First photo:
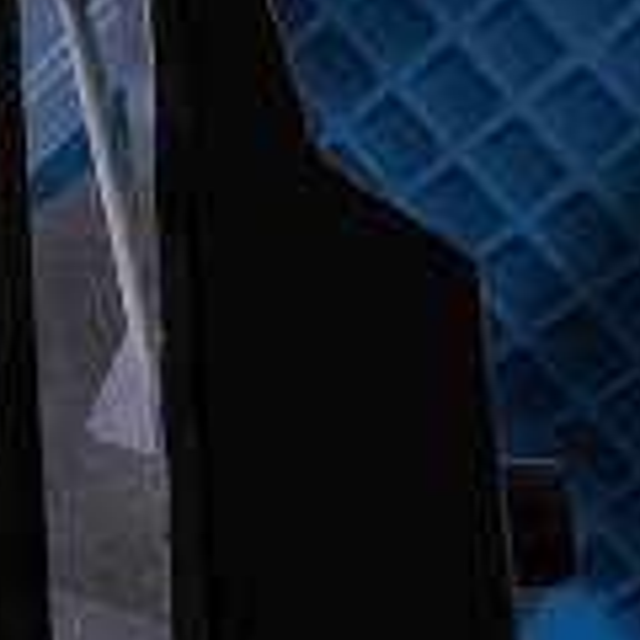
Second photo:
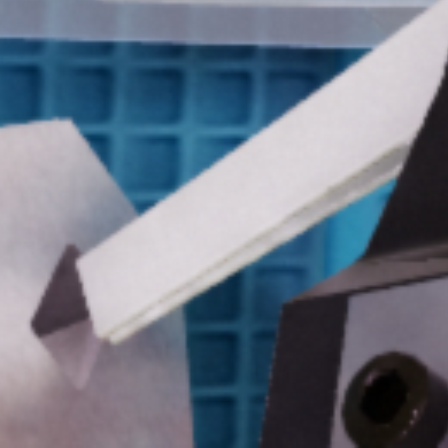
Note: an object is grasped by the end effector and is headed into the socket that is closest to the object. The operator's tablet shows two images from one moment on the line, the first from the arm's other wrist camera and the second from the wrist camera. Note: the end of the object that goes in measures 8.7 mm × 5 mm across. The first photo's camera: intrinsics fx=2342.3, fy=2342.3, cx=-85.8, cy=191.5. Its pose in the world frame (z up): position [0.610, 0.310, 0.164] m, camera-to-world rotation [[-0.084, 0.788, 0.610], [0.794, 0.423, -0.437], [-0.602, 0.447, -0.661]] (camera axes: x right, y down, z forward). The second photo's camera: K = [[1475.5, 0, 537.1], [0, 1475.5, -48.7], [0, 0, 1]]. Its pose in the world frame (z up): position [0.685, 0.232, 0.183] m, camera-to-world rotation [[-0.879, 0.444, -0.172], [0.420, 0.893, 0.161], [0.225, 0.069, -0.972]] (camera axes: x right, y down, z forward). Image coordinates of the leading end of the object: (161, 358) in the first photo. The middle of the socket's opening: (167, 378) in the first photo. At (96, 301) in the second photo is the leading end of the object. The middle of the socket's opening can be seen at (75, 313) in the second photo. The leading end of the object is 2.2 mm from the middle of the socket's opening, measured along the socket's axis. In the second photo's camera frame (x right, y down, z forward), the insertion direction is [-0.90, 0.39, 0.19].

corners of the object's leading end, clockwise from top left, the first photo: (126, 322), (171, 312), (197, 396), (151, 406)
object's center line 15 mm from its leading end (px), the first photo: (135, 188)
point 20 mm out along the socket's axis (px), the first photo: (148, 201)
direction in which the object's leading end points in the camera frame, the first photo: [0.17, 0.72, 0.67]
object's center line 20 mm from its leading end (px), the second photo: (300, 169)
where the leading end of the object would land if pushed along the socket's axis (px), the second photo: (74, 310)
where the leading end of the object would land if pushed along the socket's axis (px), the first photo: (163, 376)

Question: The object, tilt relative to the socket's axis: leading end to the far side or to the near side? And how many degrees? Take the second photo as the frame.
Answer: 5 degrees to the near side

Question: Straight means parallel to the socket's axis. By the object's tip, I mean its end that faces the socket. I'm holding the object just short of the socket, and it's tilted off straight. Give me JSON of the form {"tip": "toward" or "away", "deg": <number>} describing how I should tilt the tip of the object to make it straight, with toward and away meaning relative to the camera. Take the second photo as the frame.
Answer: {"tip": "away", "deg": 5}

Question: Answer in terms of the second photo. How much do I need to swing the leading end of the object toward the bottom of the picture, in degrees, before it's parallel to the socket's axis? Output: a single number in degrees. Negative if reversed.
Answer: -10

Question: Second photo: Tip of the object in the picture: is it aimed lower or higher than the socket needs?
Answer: lower

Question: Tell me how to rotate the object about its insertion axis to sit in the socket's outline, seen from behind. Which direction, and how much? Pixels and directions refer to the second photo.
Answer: Clockwise, 33 degrees

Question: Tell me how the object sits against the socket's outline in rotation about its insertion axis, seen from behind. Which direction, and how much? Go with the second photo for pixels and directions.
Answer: Counterclockwise, 33 degrees

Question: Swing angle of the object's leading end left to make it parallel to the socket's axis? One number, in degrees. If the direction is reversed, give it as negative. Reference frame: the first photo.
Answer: 2

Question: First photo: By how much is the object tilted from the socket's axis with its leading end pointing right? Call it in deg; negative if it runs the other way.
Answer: 2

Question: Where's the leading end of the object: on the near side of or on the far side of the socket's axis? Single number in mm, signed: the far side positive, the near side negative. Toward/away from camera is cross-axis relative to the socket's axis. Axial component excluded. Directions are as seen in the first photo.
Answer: 0.2

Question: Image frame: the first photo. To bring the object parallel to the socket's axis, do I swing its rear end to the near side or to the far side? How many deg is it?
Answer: 12 degrees to the near side

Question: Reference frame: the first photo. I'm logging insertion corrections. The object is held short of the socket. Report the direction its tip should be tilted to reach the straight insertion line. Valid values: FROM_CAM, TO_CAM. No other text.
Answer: FROM_CAM
